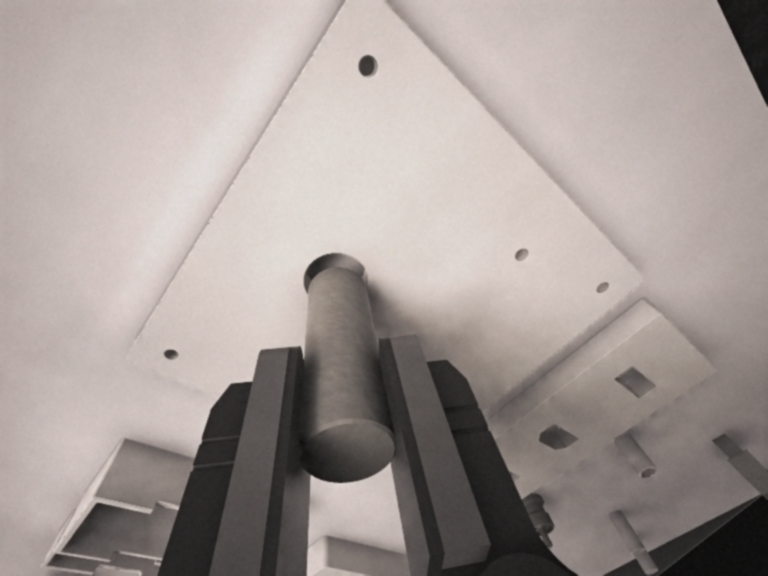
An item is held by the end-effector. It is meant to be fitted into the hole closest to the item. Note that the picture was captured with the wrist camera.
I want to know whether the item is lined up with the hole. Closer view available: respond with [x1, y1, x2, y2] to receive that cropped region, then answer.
[240, 160, 510, 430]
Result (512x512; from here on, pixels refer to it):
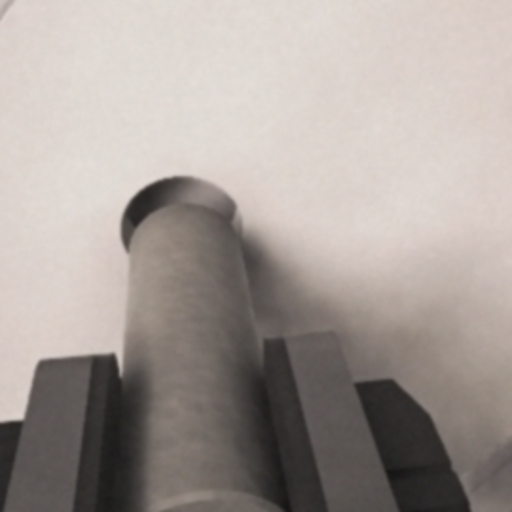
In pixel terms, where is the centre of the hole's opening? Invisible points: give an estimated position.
[182, 231]
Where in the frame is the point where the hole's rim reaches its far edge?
[184, 280]
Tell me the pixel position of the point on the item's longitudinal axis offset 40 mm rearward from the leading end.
[200, 472]
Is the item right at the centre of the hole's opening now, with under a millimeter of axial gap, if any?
Yes
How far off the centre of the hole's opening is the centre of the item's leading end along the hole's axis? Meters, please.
0.0004 m
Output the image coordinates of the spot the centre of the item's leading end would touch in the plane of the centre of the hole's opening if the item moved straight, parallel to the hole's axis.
[185, 248]
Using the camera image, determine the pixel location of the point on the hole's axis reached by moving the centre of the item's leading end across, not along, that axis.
[182, 232]
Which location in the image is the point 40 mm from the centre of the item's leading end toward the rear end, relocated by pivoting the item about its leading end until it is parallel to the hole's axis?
[194, 479]
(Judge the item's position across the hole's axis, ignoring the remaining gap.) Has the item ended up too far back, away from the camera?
Yes
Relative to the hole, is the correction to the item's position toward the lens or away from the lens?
Toward the lens
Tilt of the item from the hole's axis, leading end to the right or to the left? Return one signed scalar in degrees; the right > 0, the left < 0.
-1
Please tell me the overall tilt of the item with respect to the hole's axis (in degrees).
1 degree
